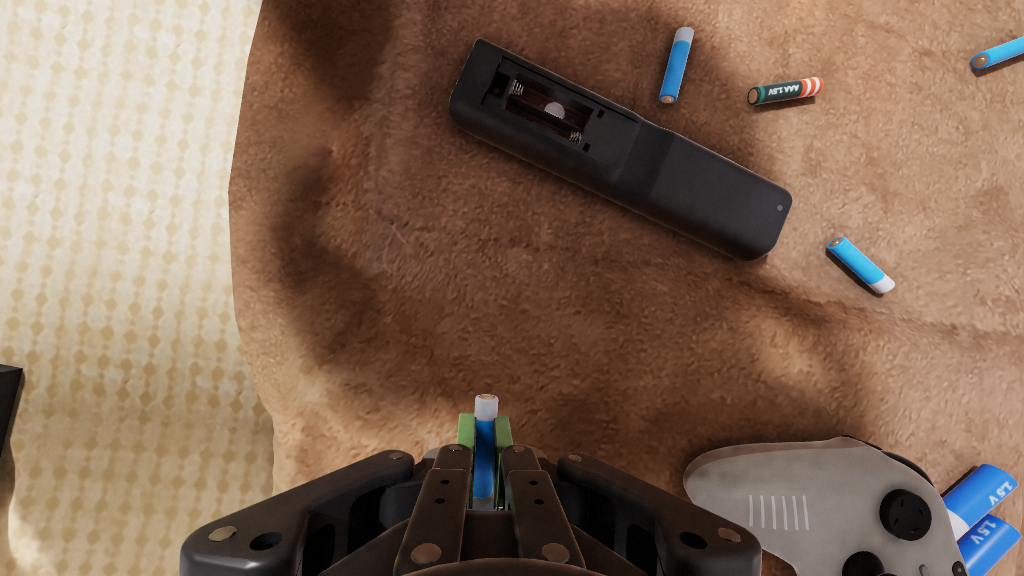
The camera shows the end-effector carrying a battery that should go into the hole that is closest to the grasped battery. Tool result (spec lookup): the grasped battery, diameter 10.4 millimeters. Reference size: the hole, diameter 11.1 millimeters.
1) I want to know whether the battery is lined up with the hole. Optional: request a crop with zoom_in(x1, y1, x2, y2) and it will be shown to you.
zoom_in(400, 400, 530, 530)
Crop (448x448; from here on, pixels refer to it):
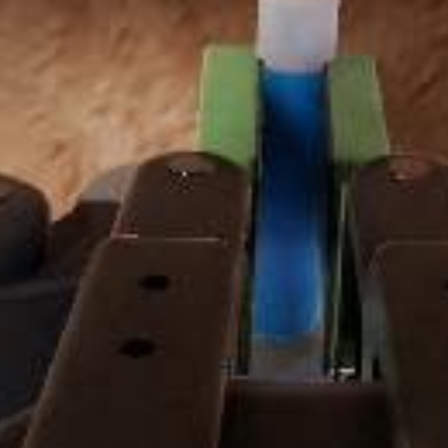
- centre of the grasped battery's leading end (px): [279, 328]
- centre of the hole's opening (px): [278, 348]
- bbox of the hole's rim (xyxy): [235, 325, 321, 373]
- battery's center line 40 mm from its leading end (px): [297, 22]
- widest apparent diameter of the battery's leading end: 78 px
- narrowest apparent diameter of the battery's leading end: 42 px
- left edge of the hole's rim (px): [235, 346]
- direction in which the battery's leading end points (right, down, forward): [-0.06, 1.00, -0.02]
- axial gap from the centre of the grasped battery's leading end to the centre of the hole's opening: 1 mm
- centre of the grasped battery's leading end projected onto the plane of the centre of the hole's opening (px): [278, 335]
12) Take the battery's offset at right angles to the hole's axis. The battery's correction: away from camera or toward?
Toward the camera.
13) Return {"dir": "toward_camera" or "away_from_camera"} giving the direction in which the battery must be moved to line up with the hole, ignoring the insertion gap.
{"dir": "toward_camera"}
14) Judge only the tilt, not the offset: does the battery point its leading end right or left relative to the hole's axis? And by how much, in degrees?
right, 1.1°
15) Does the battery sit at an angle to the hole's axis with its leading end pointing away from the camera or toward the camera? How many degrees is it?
toward, 0.3°
